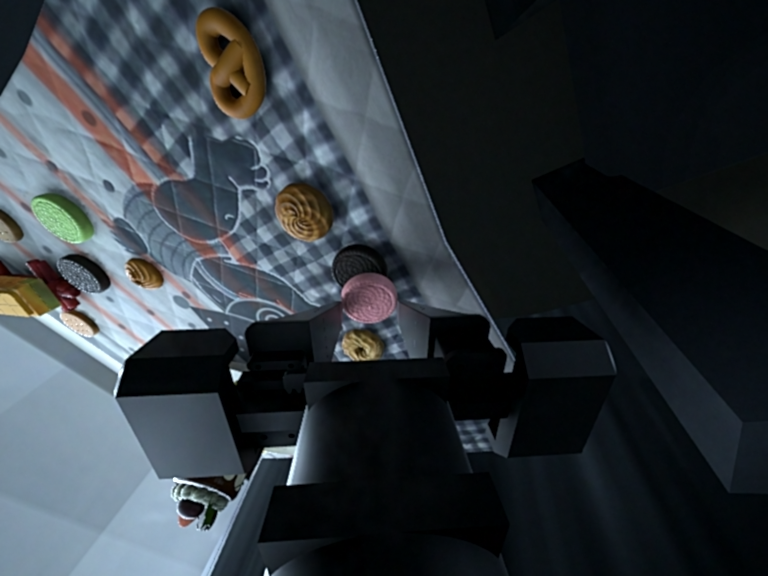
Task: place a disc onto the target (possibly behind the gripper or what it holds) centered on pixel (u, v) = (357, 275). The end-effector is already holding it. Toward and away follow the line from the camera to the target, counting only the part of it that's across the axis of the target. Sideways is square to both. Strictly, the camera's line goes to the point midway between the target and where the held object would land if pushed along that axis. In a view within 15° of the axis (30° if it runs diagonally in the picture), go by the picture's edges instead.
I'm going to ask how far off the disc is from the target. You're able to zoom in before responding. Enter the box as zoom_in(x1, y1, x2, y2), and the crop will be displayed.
zoom_in(290, 230, 450, 390)
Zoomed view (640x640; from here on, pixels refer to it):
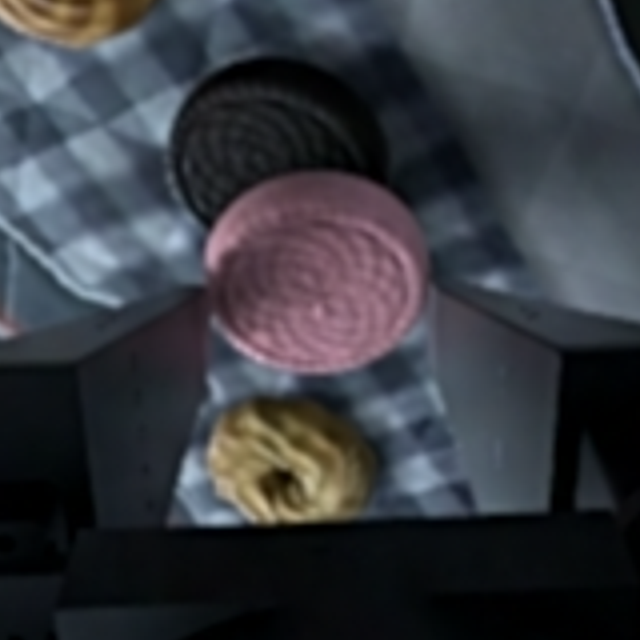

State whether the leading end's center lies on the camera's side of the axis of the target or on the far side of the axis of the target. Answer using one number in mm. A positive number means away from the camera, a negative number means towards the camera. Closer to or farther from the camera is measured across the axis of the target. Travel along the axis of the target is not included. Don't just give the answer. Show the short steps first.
Leading end at (317, 259), target at (270, 181)
Gap along the axis ≈ 7.7 mm
Pushed straight on, it lands at (327, 234)
Its miss has a component of 26.8 px away from the camera
Scale that way ≈ 4.26 px/mm
Offset = 26.8 / 4.26 = 6.3 mm
Answer: 6.3

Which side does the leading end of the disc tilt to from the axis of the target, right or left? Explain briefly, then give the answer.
Leading end at (317, 259)
10 mm back along its center line: (318, 295)
If it were straight, that would be at (304, 294)
The difference has a component of 13.5 px right
At about 5.75 px/mm, that's 13.5 / 5.75 = 2.3 mm
Its back end leans asin(2.3 / 10) = 13° that way, so its leading end points left
Answer: left

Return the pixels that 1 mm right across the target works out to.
5.5

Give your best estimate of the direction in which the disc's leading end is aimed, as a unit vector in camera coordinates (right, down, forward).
[-0.06, -0.60, 0.80]

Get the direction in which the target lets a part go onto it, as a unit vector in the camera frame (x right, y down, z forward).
[0.19, -0.58, 0.79]
